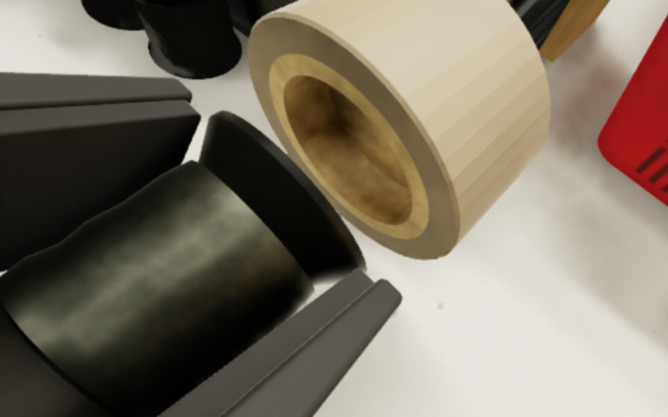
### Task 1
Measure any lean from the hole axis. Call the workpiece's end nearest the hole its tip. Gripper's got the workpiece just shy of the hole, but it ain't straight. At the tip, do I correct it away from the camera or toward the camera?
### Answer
Away

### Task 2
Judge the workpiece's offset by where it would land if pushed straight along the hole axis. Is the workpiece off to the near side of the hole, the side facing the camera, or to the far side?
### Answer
near

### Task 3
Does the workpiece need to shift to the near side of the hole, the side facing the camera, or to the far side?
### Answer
far
